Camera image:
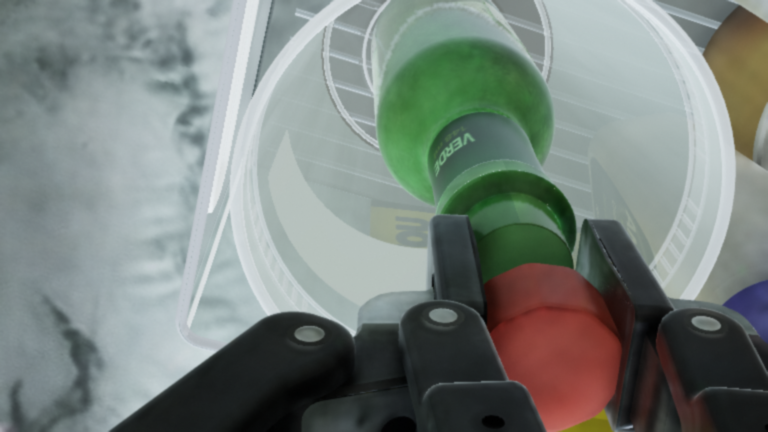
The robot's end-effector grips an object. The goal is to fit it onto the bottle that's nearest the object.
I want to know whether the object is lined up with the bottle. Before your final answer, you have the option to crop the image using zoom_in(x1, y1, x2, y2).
zoom_in(380, 152, 660, 432)
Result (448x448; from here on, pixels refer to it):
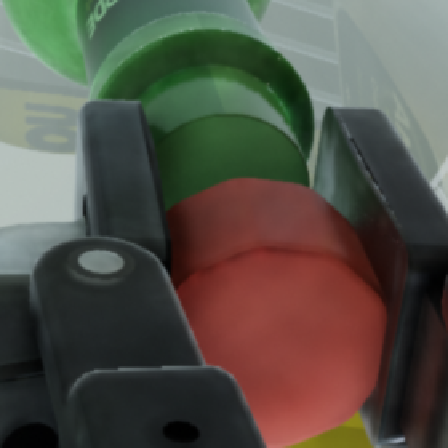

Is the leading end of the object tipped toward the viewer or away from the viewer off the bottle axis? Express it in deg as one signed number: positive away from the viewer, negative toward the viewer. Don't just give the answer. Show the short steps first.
If it were straight, the object would be seen about 33° from end-on
It's seen about 32° from end-on
Its tail end leans 33 - 32 = 1° toward the viewer, so its leading end points away from the viewer
=> +1

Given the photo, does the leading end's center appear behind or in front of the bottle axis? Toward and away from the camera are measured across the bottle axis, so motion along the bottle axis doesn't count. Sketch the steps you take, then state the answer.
Leading end at [247, 276], bottle at [221, 195]
Gap along the axis ≈ 14.2 mm
Pushed straight on, it lands at [226, 210]
Its miss has a component of 15.9 px away from the viewer
Scale that way ≈ 7.65 px/mm
Offset = 15.9 / 7.65 = 2.1 mm
=> Behind

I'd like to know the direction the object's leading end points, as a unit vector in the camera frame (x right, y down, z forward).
[-0.01, -0.40, 0.92]

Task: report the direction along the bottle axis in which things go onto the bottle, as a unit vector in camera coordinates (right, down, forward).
[-0.02, -0.42, 0.91]

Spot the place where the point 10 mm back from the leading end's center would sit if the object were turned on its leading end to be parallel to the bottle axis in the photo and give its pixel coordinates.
[265, 329]

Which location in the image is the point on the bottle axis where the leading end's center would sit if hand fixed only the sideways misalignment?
[242, 260]
